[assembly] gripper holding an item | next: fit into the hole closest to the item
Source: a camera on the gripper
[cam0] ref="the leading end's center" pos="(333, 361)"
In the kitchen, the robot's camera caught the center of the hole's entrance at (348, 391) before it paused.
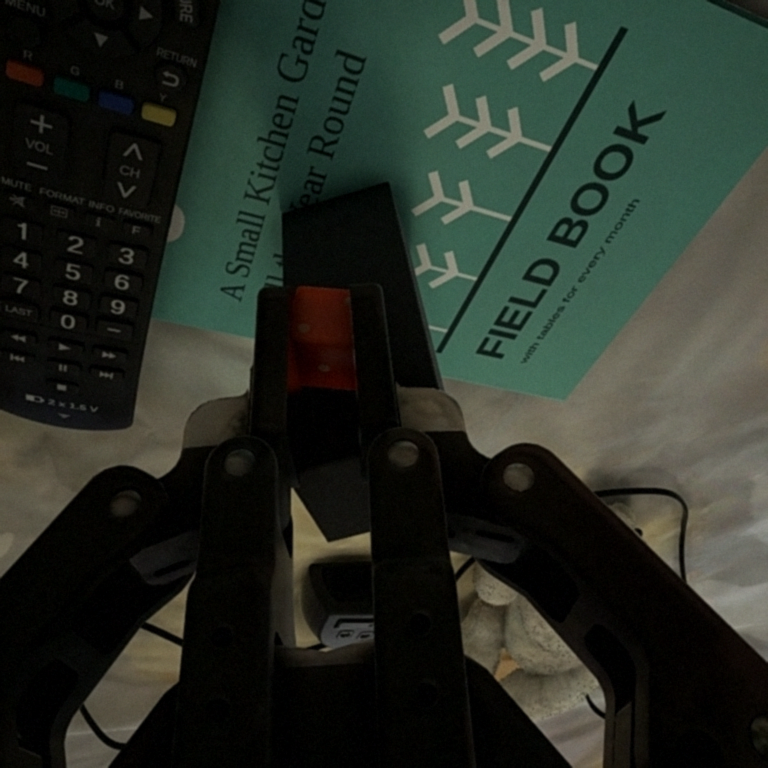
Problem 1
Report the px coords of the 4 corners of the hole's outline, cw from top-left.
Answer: (309, 374), (381, 354), (390, 409), (312, 431)
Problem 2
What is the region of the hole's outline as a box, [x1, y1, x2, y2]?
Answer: [309, 354, 390, 431]
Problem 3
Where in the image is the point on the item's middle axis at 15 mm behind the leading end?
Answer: (327, 317)
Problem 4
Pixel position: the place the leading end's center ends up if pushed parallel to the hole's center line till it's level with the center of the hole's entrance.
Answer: (346, 391)
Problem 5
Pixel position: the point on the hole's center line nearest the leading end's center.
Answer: (334, 361)
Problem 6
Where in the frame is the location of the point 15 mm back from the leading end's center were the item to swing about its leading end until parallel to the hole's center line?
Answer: (310, 313)
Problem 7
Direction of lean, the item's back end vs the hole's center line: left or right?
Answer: right
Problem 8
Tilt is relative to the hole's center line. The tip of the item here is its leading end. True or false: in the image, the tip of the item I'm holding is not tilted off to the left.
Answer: False
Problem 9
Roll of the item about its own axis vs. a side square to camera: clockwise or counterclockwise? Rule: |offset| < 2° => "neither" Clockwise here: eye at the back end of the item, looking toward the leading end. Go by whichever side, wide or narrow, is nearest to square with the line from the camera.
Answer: clockwise
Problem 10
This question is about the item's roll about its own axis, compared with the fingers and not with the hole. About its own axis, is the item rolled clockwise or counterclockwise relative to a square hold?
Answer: clockwise
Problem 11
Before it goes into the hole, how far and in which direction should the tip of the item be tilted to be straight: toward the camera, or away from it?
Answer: 12° toward the camera
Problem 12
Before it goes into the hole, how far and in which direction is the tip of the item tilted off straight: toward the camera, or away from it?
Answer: 12° away from the camera
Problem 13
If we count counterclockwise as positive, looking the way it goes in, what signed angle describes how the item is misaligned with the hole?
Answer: -15°
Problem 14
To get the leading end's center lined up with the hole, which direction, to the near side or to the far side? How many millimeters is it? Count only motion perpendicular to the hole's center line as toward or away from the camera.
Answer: near side, 0.2 mm
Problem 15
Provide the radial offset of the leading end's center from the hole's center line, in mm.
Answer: 0.3 mm
